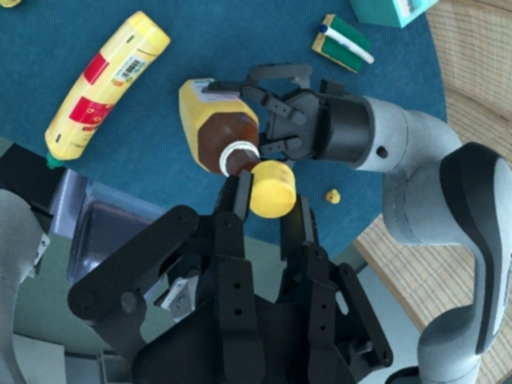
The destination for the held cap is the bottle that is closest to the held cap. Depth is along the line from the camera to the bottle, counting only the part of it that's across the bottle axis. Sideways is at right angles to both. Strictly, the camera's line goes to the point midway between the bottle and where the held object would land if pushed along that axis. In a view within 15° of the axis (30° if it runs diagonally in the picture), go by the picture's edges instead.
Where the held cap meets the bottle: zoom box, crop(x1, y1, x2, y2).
crop(200, 130, 310, 240)
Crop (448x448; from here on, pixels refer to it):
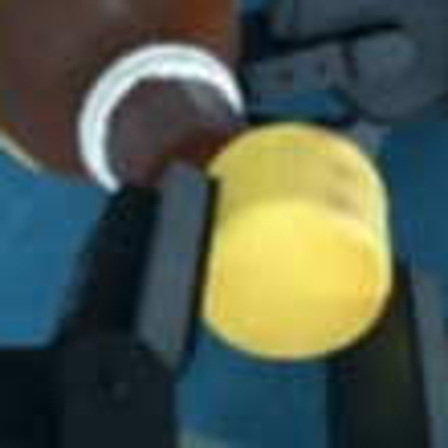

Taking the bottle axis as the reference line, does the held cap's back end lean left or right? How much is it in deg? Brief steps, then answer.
Leading end at (288, 205)
10 mm back along its center line: (286, 245)
If it were straight, that would be at (317, 244)
The difference has a component of 26.0 px left
At about 6.82 px/mm, that's 26.0 / 6.82 = 3.8 mm
Its back end leans asin(3.8 / 10) = 22° that way, so its leading end points right
Final answer: Left, 22°

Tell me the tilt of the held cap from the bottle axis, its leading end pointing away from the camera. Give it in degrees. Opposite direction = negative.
14

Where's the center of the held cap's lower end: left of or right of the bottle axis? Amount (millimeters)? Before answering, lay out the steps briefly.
Leading end at (288, 205), bottle at (202, 185)
Gap along the axis ≈ 12.2 mm
Pushed straight on, it lands at (256, 163)
Its miss has a component of 57.1 px right
Scale that way ≈ 6.14 px/mm
Offset = 57.1 / 6.14 = 9.3 mm
Final answer: Right, 9.3 mm

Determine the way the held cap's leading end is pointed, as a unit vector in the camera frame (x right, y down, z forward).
[0.07, -0.63, 0.78]
